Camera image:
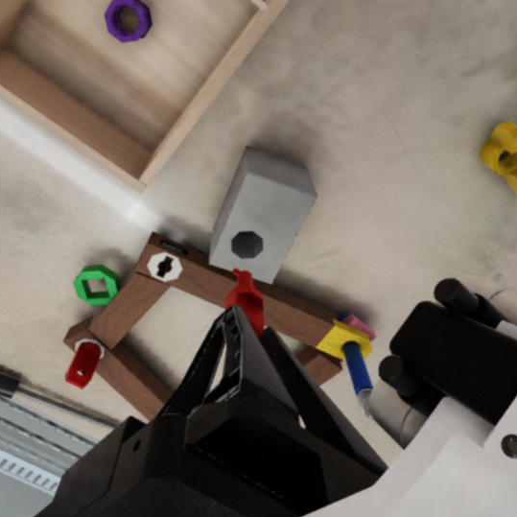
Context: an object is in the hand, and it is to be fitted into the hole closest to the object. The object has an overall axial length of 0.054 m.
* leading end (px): [244, 275]
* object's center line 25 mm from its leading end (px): [244, 305]
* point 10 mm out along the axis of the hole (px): [247, 254]
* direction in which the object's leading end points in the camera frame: [0.07, -0.46, 0.88]
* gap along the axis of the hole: 28 mm
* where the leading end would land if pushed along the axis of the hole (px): [244, 247]
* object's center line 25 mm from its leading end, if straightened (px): [245, 305]

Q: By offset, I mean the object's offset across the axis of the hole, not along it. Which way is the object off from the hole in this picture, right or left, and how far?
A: Left, 2 mm

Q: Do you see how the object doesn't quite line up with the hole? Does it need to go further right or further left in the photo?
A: It needs to go further right.

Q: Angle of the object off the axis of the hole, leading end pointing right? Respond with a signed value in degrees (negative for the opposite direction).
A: 1

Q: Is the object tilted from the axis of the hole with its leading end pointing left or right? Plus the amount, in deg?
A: right, 1°

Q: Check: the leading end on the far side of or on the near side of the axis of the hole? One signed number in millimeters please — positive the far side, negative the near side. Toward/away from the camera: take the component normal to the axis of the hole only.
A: 2

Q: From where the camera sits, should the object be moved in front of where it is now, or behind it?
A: in front
